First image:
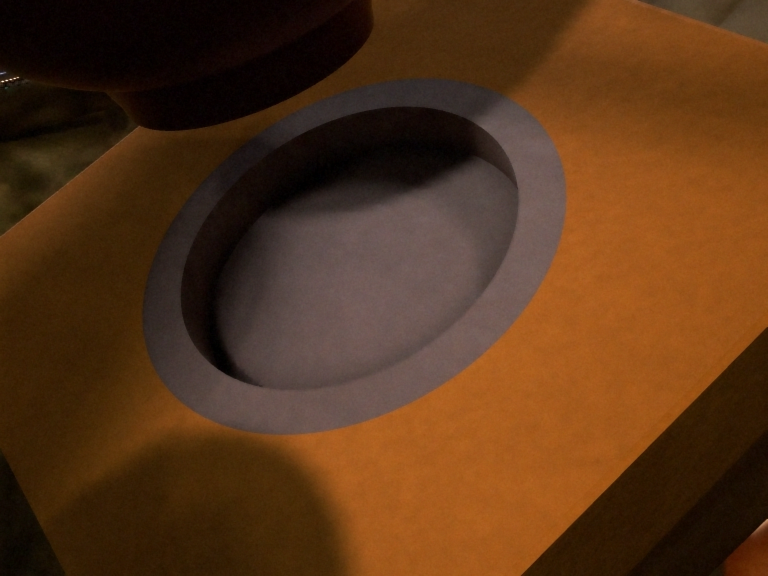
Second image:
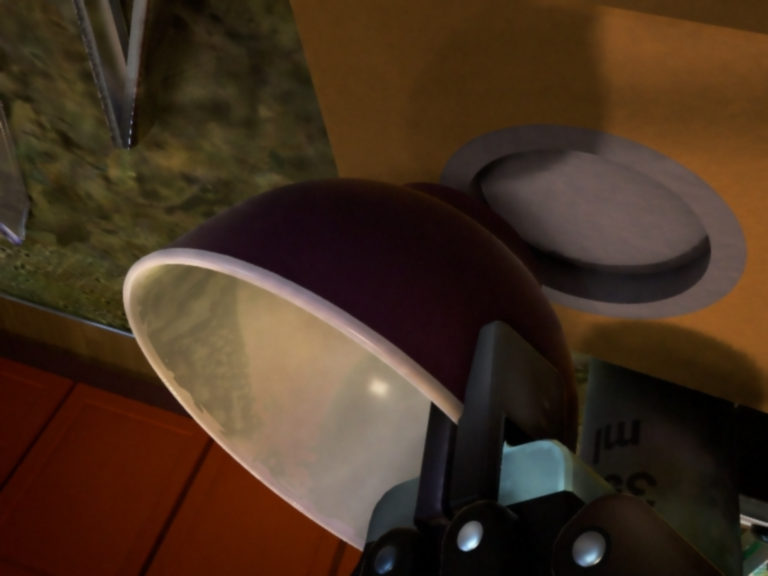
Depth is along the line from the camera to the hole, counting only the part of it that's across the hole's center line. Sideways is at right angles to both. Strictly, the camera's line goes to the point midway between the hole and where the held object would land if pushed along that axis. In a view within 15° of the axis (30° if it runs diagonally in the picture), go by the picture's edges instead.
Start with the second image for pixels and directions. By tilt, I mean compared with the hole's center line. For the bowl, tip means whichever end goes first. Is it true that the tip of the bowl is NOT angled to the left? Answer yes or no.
yes
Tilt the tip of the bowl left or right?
Left
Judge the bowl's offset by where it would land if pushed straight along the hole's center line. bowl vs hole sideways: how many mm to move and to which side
30 mm, right
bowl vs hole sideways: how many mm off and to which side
30 mm, left
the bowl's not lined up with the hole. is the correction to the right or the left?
to the right
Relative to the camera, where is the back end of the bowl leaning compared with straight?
Toward the camera
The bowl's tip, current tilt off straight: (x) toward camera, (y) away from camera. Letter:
y
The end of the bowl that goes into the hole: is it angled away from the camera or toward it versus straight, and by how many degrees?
Away from the camera, 8°
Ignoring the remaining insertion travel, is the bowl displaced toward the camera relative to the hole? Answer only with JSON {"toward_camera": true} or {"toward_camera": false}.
{"toward_camera": true}
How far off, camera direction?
4 mm too close to the camera.
